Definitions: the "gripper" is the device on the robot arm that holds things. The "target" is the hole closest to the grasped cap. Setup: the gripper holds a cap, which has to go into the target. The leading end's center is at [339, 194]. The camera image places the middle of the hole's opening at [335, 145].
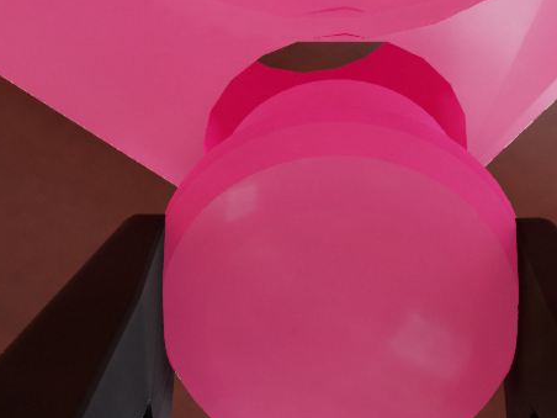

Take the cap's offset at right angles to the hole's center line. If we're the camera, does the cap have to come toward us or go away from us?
toward us
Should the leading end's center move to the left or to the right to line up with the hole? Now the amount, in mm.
Right, 0.4 mm
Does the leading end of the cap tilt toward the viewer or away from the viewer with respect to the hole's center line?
Away
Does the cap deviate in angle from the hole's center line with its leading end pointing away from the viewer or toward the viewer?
Away
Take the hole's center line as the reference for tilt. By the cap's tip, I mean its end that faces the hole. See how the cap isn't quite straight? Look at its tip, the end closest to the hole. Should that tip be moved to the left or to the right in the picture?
Left
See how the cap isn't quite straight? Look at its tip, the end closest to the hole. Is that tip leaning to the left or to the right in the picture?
Right
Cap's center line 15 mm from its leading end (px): [339, 282]
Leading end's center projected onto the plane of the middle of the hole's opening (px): [333, 161]
